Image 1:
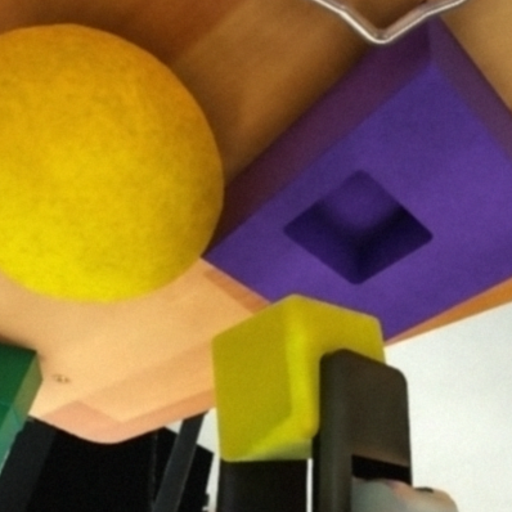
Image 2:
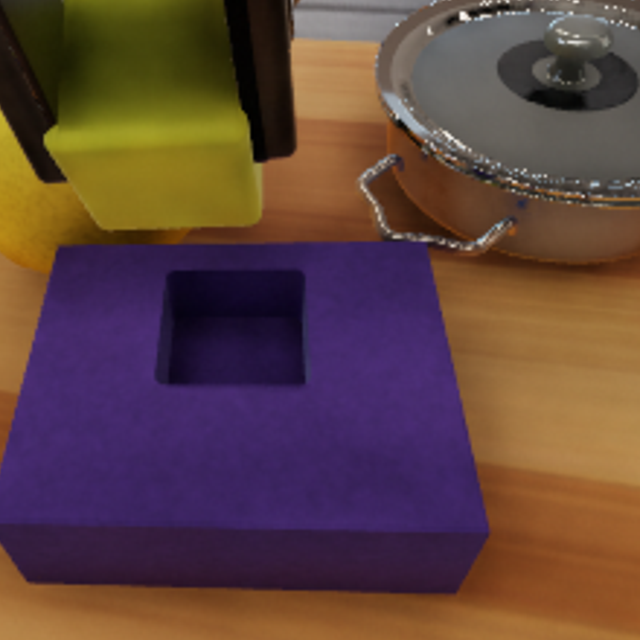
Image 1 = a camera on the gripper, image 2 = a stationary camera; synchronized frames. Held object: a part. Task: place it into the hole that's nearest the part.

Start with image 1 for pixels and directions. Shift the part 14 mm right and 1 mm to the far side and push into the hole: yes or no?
No. Swing the part's rear end 12 degrees left and 17 degrees to the near side, pivoting on its leading end. Then make that move, and guide it straight in.

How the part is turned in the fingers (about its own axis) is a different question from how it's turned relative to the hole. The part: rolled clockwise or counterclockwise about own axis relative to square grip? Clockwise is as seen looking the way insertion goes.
clockwise

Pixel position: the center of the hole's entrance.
[357, 234]

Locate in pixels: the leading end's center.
[295, 325]

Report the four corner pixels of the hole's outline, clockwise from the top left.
[279, 230], [360, 166], [436, 237], [355, 286]

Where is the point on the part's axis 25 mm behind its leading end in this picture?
[308, 431]

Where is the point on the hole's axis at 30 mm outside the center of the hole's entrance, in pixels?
[353, 320]

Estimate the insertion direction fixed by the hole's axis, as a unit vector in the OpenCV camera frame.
[0.05, -0.82, 0.58]

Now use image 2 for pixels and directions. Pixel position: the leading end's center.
[183, 159]

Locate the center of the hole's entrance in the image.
[233, 323]

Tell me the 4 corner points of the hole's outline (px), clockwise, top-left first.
[166, 270], [304, 269], [311, 385], [153, 385]

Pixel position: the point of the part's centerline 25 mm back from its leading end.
[152, 72]

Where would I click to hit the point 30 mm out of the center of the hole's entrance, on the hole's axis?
[227, 215]

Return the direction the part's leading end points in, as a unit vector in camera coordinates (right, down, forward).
[0.16, 0.35, 0.92]

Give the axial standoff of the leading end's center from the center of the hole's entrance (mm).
34 mm

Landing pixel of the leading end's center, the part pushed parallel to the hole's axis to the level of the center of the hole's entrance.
[197, 284]

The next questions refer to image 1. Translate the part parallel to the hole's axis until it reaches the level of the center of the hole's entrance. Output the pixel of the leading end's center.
[308, 226]
